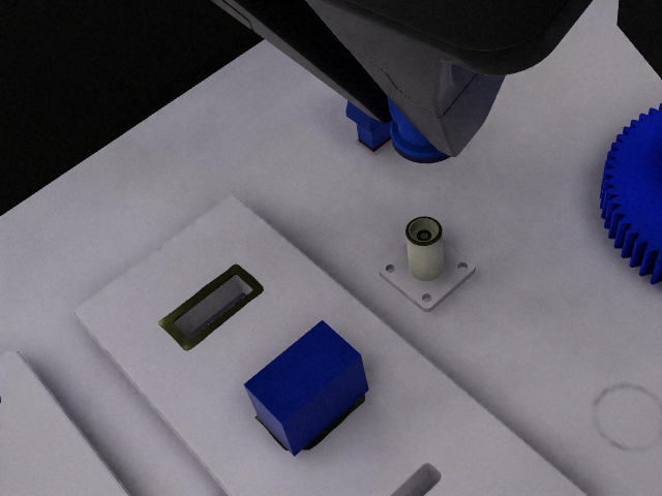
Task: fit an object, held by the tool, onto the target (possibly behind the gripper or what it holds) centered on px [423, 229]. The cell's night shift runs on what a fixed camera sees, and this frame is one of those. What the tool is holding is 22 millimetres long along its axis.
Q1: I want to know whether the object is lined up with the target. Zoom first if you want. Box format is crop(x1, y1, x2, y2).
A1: crop(340, 60, 550, 270)
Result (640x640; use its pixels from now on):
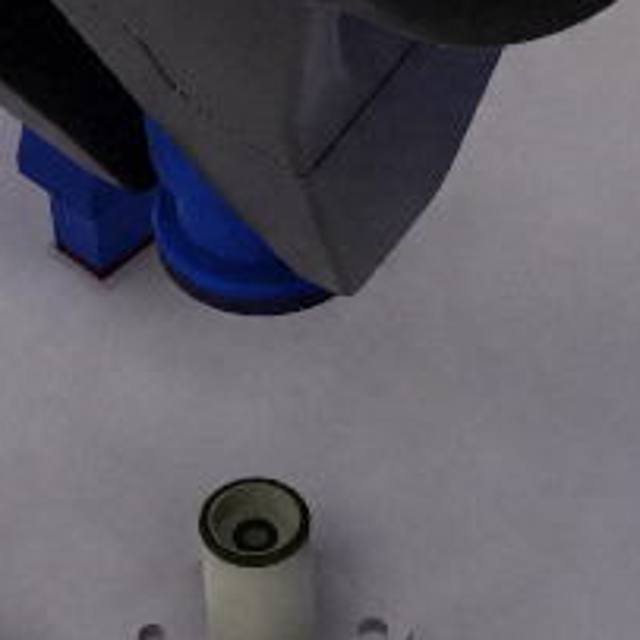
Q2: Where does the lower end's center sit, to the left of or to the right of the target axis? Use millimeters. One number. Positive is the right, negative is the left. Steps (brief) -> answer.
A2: Lower end at (267, 239), target at (254, 518)
Gap along the axis ≈ 30.4 mm
Pushed straight on, it lands at (284, 522)
Its miss has a component of 30.5 px to the right
Scale that way ≈ 13.38 px/mm
Offset = 30.5 / 13.38 = 2.3 mm
Final answer: 2.3
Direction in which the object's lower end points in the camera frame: [0.16, 0.56, 0.81]
